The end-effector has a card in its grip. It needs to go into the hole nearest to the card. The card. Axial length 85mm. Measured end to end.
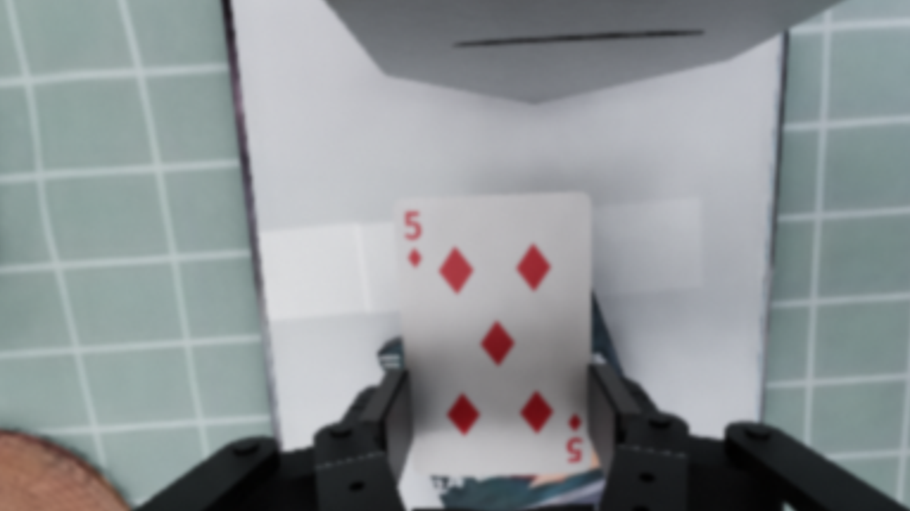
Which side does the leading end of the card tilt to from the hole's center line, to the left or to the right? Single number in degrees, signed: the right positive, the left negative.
1.0

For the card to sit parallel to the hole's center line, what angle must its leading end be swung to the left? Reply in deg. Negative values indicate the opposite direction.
1.0

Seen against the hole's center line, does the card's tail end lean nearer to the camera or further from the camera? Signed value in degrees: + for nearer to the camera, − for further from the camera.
-1.2

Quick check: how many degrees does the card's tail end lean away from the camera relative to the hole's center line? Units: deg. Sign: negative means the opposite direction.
1.2

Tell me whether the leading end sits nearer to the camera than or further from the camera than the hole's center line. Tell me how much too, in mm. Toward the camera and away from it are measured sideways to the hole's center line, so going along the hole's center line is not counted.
17.0 mm further

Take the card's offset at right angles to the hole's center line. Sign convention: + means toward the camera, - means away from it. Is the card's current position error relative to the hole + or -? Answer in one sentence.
The error is -.

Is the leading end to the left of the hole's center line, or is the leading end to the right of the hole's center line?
left

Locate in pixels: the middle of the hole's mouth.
(579, 37)

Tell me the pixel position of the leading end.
(492, 194)

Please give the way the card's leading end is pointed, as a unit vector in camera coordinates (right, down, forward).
[-0.03, -0.98, -0.18]

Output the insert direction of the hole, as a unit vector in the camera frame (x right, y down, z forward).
[-0.05, -0.99, -0.16]

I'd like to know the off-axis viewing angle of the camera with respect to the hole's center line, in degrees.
74.8

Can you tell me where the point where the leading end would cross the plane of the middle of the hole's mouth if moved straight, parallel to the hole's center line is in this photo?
(485, 63)

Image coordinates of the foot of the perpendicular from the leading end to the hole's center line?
(582, 191)
